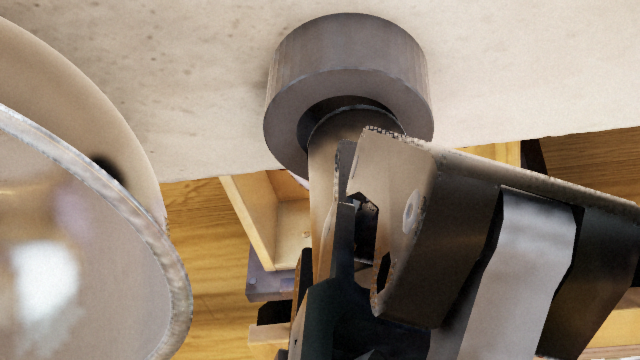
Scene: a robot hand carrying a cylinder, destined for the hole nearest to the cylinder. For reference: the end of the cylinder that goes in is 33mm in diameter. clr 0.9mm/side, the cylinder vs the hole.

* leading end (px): (357, 150)
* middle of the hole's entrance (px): (348, 133)
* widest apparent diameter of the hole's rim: 104 px
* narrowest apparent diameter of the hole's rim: 73 px
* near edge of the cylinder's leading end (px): (355, 104)
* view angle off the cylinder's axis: 29°
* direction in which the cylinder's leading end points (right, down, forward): [-0.04, -0.52, 0.85]
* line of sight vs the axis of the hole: 45°
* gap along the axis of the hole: 7 mm
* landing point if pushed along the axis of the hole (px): (357, 134)
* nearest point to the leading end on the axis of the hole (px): (348, 149)
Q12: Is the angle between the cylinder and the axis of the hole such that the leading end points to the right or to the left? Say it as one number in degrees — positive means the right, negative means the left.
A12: -5
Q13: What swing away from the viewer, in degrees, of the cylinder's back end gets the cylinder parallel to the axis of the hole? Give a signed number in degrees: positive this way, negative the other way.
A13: 18
